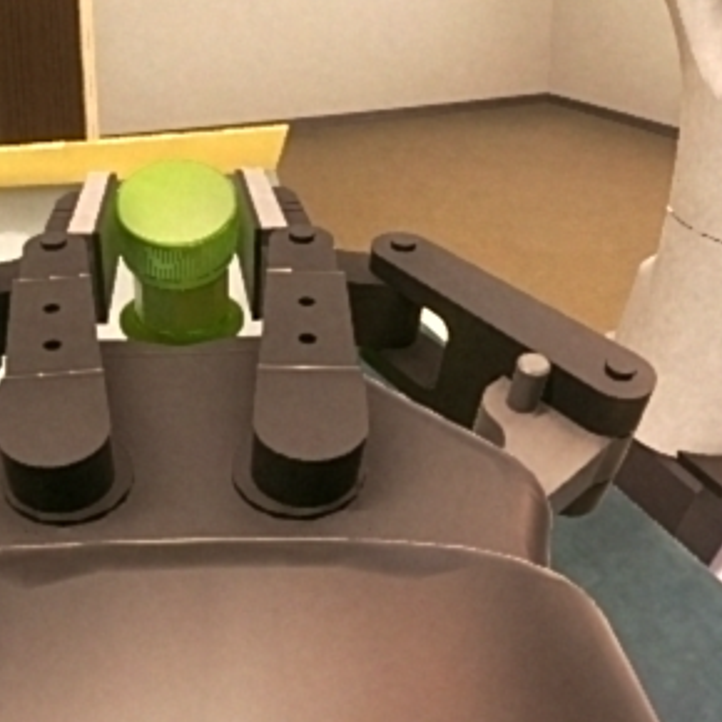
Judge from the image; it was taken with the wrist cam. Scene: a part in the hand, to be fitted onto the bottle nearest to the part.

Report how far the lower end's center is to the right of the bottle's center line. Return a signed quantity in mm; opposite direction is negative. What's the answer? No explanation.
-0.5
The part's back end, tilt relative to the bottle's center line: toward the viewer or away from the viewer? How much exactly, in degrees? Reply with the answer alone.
Toward, 26°
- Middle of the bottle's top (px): (180, 269)
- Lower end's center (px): (177, 241)
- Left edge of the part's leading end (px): (118, 242)
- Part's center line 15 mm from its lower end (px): (176, 201)
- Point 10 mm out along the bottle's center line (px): (179, 234)
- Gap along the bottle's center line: 8.0 mm
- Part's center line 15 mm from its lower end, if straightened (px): (176, 185)
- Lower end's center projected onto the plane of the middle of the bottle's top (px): (178, 269)
